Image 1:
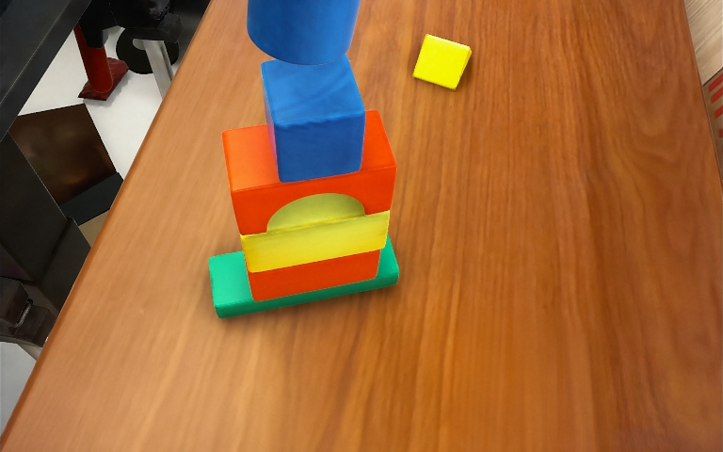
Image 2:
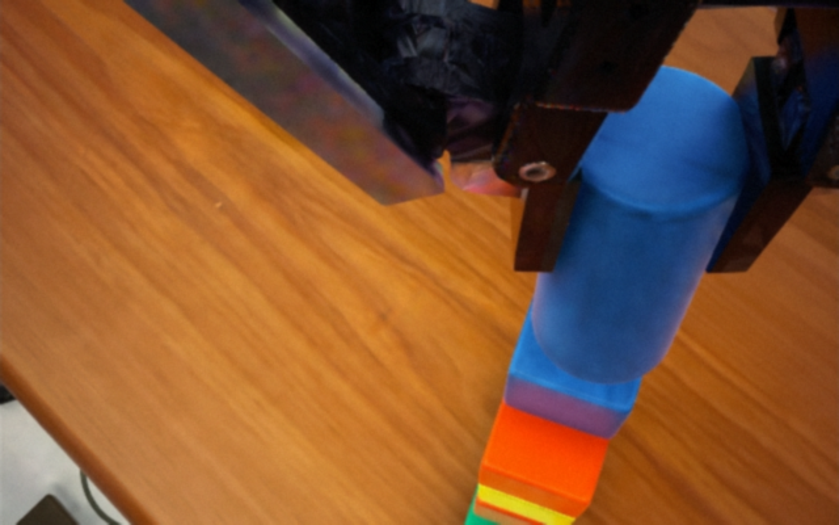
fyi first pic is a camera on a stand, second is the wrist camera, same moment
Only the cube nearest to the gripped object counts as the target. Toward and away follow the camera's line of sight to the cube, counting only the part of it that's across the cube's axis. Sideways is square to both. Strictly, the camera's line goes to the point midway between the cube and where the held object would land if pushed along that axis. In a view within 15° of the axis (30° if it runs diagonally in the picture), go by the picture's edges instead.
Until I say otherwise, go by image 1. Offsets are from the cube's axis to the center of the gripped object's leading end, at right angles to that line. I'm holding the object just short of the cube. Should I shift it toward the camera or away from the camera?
I should shift it away from the camera.
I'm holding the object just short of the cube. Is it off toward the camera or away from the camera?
It's off toward the camera.
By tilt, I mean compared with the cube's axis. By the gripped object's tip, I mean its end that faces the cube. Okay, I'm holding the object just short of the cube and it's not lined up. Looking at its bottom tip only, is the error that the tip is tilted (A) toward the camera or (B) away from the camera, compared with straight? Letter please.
A
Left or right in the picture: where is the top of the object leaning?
Right
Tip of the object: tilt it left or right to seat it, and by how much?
Right by 8°
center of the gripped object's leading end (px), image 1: (299, 33)
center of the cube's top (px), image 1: (311, 85)
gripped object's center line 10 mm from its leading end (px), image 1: (303, 2)
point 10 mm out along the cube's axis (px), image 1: (311, 60)
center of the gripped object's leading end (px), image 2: (601, 320)
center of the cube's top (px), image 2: (587, 335)
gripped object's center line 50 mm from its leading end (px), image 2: (646, 176)
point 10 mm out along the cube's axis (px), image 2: (592, 321)
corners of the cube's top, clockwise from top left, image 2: (544, 261), (665, 299), (632, 415), (506, 372)
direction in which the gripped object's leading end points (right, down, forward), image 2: [0.02, 0.52, 0.85]
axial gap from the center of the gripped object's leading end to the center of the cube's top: 21.8 mm
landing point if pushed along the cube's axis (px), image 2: (588, 350)
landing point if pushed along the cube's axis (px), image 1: (302, 89)
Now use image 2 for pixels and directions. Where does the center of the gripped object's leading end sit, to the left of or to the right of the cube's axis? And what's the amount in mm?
right, 1.7 mm
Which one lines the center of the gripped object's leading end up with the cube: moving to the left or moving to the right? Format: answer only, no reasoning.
left
